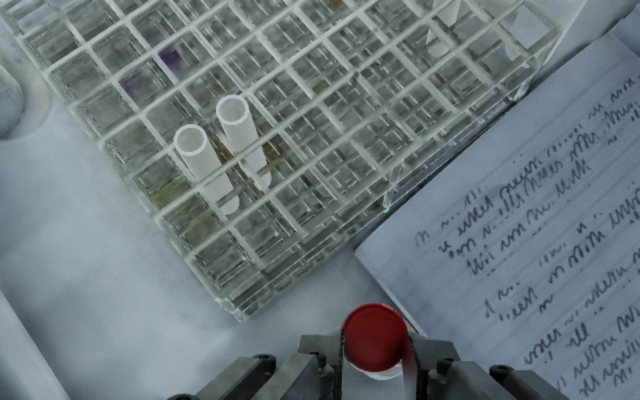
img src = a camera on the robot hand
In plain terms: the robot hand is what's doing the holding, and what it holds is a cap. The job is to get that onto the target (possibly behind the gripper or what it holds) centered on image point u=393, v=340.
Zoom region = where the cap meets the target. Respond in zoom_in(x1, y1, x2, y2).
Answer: zoom_in(300, 230, 470, 400)
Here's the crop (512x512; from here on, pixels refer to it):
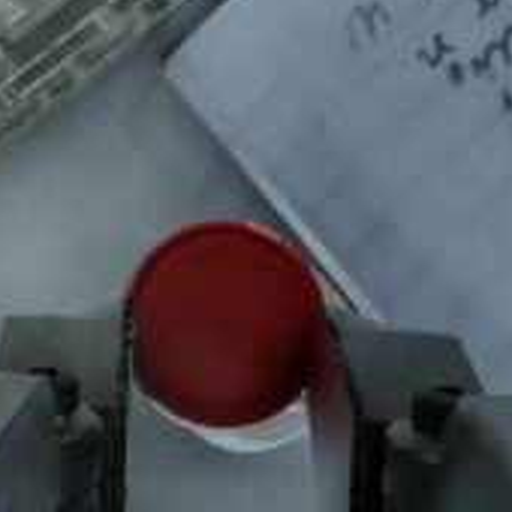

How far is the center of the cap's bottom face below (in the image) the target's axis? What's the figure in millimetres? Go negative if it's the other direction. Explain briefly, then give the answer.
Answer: Leading end at (219, 332), target at (280, 331)
Gap along the axis ≈ 7.2 mm
Pushed straight on, it lands at (215, 338)
Its miss has a component of 6.2 px down in the image
Scale that way ≈ 8.52 px/mm
Offset = 6.2 / 8.52 = 0.7 mm
=> 0.7
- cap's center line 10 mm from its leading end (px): (222, 323)
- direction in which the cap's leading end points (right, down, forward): [0.05, 0.30, 0.95]
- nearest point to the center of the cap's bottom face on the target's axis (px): (286, 325)
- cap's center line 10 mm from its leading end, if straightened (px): (225, 323)
